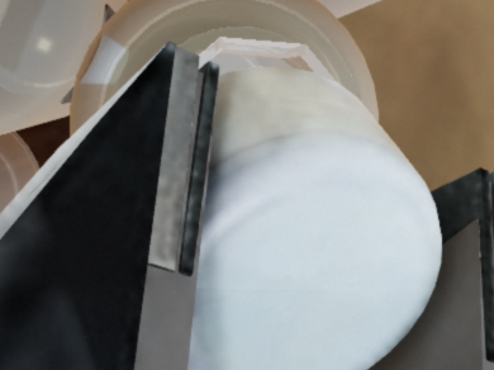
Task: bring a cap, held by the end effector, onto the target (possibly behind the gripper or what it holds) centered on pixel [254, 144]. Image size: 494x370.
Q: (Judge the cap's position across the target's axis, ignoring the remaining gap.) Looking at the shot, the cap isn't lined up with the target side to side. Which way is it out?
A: Left
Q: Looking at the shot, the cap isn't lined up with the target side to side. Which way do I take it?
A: Right
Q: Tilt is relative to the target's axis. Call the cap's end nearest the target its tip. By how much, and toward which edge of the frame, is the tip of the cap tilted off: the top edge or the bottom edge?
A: 24.9° toward the top edge
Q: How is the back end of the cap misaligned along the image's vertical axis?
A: Tilted down
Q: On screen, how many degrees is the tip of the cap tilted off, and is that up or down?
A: 24.9°, up
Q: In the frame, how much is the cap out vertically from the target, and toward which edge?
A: 5 mm, toward the bottom edge
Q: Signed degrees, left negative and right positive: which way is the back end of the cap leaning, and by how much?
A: +12.5°
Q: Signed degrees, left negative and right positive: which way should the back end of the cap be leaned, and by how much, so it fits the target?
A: -12.5°
